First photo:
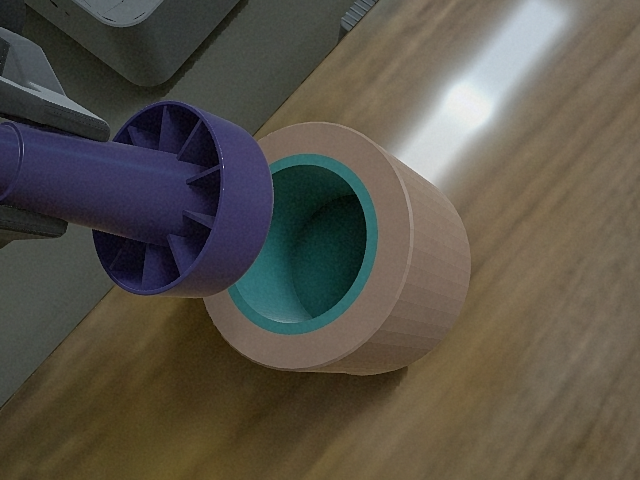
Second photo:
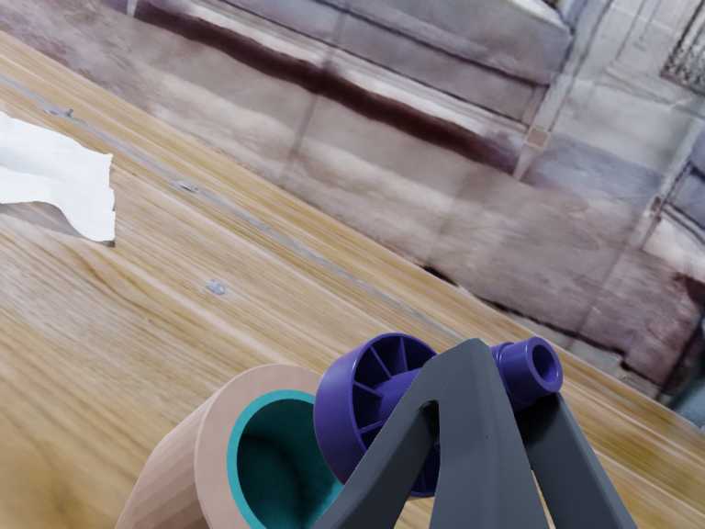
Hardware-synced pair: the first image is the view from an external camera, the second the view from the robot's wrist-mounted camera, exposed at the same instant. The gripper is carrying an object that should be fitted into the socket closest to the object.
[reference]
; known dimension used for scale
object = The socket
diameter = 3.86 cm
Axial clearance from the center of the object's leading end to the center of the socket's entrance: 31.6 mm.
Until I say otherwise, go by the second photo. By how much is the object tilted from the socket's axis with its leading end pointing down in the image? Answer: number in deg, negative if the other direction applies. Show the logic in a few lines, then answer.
Leading end at (369, 426)
30 mm back along its center line: (463, 392)
If it were straight, that would be at (457, 376)
The difference has a component of 17.5 px down in the image
At about 5.08 px/mm, that's 17.5 / 5.08 = 3.4 mm
Its rear end leans asin(3.4 / 30) = 7° that way, so its leading end points up in the image
Final answer: -7
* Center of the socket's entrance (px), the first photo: (294, 242)
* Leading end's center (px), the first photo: (212, 210)
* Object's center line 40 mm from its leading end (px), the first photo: (25, 167)
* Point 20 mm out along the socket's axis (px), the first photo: (245, 225)
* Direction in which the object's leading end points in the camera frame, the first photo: [0.58, 0.13, 0.80]
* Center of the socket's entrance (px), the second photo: (301, 467)
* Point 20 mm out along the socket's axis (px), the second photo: (343, 443)
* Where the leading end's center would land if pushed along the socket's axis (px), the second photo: (299, 466)
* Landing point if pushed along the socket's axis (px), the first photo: (294, 239)
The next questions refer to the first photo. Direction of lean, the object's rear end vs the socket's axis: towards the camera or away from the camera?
Away
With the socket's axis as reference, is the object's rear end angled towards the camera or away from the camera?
Away
